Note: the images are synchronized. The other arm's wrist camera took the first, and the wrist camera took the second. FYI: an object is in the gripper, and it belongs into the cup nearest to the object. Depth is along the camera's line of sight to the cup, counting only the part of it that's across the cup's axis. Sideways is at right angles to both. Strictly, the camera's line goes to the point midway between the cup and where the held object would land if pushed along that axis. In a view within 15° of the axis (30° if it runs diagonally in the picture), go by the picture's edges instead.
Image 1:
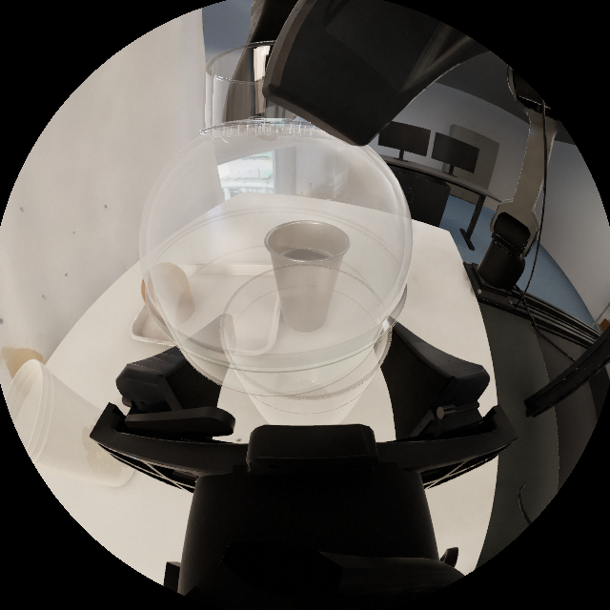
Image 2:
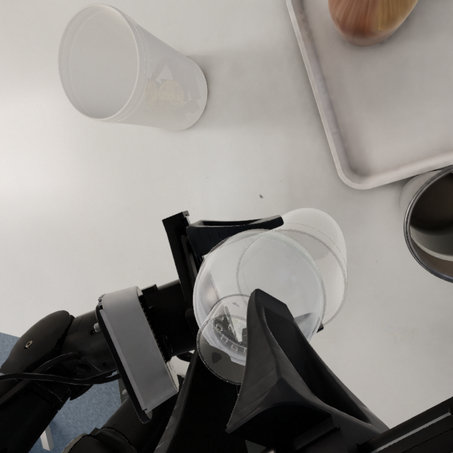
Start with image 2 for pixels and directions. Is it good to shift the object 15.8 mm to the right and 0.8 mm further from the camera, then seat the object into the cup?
Not yet. Swing the object's rear end 5 degrees to the left, pivoting on its leading end. Then make that move, and push it straight in.
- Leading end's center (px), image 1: (276, 295)
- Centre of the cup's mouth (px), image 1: (306, 315)
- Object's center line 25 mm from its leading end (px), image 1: (276, 235)
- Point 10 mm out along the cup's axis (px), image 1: (306, 300)
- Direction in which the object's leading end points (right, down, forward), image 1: [-0.08, 0.73, 0.68]
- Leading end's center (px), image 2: (262, 282)
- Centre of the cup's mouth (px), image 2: (287, 282)
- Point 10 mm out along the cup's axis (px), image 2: (285, 287)
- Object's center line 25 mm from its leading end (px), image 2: (255, 299)
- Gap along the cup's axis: 23.1 mm
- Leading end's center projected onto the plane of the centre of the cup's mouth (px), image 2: (270, 271)
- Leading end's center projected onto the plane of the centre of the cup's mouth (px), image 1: (280, 331)
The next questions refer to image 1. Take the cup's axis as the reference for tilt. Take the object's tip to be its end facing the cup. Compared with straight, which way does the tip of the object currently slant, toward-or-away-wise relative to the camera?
Toward the camera
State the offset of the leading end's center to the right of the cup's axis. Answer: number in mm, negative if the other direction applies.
-12.7
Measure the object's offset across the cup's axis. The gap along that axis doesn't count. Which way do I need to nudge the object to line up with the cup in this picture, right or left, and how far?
Right, 12.7 mm
